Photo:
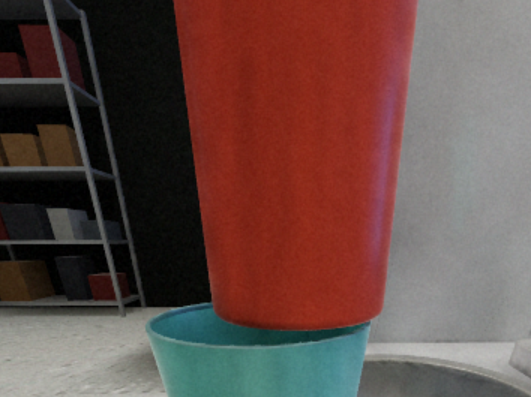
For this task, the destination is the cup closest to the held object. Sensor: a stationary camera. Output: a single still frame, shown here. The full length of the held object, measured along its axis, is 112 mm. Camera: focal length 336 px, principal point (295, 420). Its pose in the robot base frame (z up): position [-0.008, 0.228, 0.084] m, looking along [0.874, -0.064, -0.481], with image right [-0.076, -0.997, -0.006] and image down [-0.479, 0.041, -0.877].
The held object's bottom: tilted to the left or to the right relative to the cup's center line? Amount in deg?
0 degrees

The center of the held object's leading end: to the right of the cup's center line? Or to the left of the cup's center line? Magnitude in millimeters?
right, 8.0 mm

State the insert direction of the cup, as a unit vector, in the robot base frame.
[0.00, 0.00, -1.00]

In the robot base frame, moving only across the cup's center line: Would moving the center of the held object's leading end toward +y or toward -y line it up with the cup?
+y

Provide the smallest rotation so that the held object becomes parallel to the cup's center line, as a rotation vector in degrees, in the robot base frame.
[0, 0, 0]

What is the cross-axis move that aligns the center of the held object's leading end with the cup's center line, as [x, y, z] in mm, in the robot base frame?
[6.1, 7.9, 0.0]

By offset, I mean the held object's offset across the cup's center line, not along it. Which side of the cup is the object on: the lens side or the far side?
the lens side

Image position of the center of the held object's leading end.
(298, 312)

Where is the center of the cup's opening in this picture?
(261, 315)

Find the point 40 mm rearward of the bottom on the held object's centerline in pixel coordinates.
(296, 39)

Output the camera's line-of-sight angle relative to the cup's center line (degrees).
79 degrees

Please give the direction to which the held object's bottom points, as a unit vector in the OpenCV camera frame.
[0.01, 0.88, 0.48]

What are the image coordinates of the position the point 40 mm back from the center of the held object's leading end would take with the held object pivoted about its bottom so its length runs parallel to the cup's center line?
(297, 39)

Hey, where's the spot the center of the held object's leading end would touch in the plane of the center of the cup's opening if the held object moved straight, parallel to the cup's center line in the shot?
(298, 321)

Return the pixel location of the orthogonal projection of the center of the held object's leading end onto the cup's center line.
(260, 308)
